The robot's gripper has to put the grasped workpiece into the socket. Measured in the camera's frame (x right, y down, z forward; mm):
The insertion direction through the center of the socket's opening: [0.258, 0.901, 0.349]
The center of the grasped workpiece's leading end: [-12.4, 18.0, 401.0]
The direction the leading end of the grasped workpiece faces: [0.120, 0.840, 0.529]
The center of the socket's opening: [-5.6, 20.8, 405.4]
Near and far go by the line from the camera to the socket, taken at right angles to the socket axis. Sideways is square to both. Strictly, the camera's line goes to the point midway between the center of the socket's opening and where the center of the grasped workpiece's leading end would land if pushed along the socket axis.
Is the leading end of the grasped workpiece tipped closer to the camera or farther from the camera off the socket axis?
Farther
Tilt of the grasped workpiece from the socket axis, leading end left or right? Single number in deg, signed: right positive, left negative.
-6
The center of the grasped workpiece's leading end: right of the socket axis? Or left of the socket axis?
Left
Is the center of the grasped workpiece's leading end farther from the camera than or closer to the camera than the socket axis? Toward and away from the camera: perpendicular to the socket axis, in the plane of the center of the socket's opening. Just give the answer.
Closer
